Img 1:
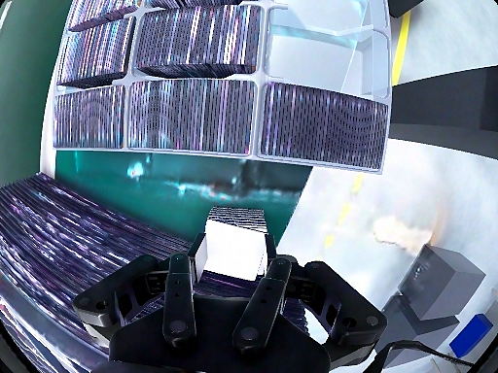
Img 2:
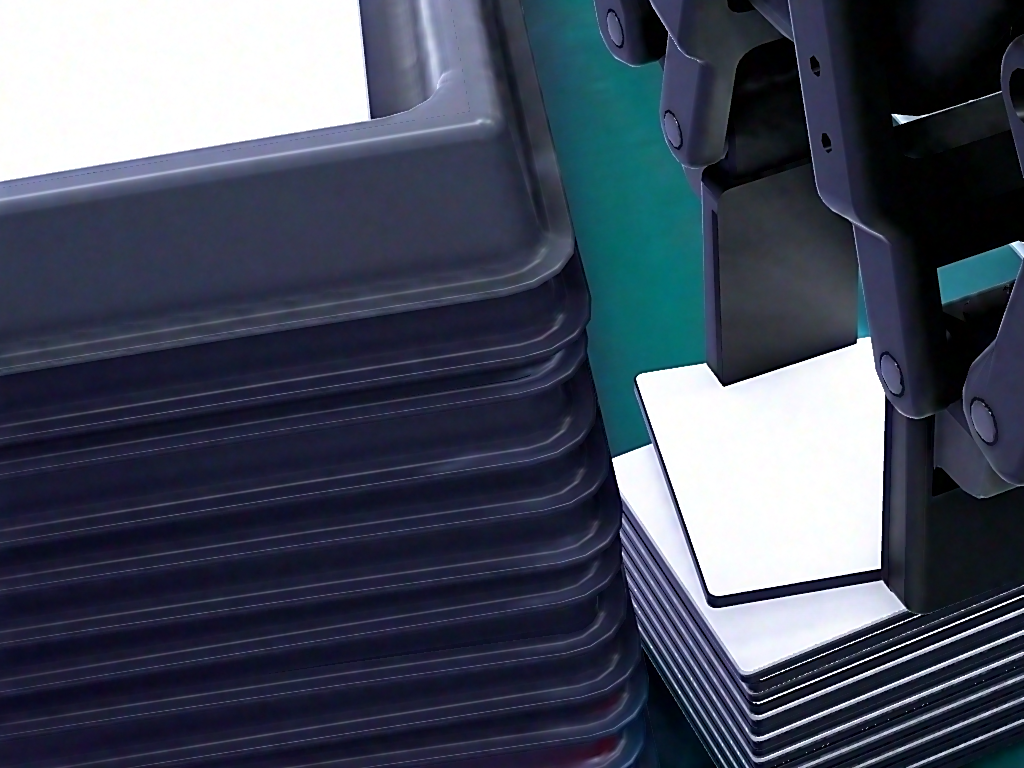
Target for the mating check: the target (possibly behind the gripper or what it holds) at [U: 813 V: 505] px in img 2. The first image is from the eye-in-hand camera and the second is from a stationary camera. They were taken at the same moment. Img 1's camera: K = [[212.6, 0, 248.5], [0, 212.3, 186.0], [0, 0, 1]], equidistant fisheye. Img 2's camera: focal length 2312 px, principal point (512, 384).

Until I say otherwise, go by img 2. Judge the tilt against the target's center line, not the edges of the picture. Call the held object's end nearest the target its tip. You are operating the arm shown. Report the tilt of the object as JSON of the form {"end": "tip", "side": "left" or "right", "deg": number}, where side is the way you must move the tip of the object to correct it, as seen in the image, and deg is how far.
{"end": "tip", "side": "right", "deg": 5}

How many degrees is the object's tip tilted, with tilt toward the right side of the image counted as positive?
-5°

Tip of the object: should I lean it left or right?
Right.

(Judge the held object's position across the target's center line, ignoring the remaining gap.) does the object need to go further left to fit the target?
yes

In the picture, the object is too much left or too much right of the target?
Too much right

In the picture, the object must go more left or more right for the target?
More left

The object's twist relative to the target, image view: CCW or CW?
CW

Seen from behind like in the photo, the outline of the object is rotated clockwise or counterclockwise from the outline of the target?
clockwise

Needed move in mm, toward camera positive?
3.2 mm

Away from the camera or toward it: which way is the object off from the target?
away

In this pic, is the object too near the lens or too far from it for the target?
Too far

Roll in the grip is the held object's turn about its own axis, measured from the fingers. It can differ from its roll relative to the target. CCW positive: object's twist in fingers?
-13°
